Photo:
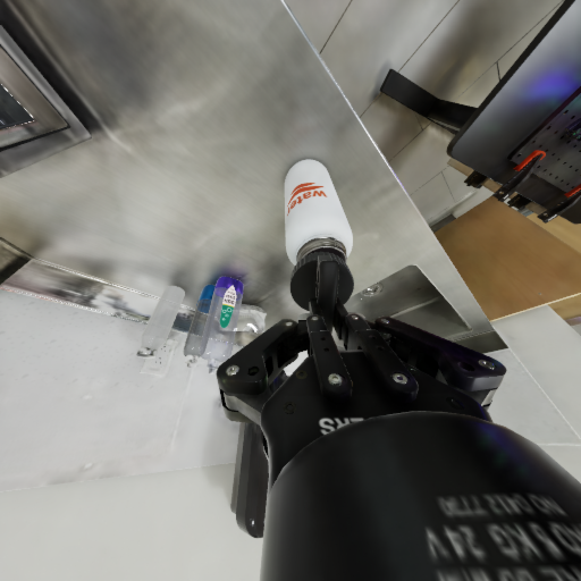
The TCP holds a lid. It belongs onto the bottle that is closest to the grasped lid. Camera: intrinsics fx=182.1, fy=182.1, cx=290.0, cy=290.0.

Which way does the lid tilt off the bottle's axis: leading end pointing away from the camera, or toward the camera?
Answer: away
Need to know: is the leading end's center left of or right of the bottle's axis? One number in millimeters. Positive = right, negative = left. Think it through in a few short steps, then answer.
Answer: Leading end at [319, 279], bottle at [322, 265]
Gap along the axis ≈ 21.6 mm
Pushed straight on, it lands at [317, 266]
Its miss has a component of 5.0 px left
Scale that way ≈ 0.82 px/mm
Offset = 5.0 / 0.82 = 6.1 mm
Answer: -6.1
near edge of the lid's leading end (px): [314, 252]
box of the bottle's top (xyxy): [298, 246, 346, 281]
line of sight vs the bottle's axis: 46 deg
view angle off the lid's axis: 29 deg
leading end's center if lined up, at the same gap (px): [325, 278]
